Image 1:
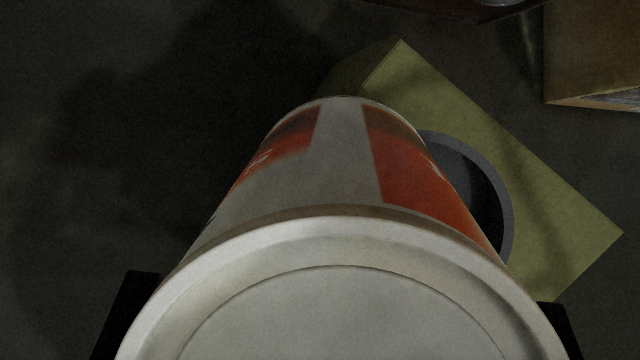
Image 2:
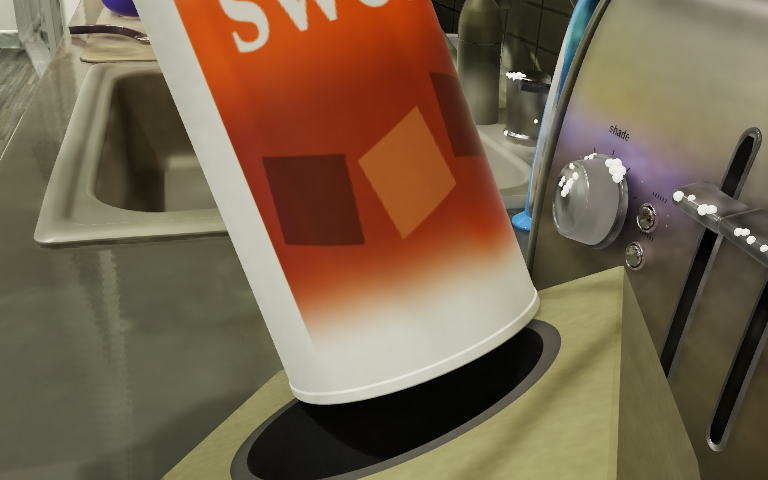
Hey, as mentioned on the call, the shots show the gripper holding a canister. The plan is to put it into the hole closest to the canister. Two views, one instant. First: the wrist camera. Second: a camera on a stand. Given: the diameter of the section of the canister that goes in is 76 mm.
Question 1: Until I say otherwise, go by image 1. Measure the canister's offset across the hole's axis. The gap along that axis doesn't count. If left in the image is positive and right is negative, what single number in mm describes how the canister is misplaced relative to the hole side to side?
+27 mm

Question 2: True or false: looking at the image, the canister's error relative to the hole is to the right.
False

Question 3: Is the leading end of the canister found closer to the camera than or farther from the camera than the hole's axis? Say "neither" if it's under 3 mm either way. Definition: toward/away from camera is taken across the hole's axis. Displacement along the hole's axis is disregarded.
closer

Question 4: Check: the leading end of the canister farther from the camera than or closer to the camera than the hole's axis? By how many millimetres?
21 mm closer

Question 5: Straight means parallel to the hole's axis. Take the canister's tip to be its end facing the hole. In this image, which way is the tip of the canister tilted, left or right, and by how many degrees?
Left, 2 degrees

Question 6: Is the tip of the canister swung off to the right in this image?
No.

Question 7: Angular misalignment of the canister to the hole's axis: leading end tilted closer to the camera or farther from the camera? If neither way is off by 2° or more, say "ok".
ok

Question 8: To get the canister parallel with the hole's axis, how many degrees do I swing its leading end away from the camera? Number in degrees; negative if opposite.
-1
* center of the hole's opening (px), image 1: [409, 230]
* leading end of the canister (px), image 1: [342, 186]
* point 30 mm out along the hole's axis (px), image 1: [415, 255]
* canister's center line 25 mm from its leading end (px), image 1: [342, 202]
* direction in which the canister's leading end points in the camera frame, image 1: [0.03, -0.22, 0.97]
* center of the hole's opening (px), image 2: [393, 393]
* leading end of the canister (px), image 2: [414, 341]
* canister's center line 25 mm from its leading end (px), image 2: [384, 262]
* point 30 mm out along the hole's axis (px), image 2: [346, 283]
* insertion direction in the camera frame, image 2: [0.38, 0.92, 0.11]
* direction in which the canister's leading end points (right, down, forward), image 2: [0.35, 0.93, 0.13]
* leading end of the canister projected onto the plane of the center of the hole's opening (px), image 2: [416, 346]
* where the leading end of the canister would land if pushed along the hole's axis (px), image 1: [342, 185]

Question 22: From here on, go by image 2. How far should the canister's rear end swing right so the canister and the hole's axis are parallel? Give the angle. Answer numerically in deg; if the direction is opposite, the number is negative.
-1
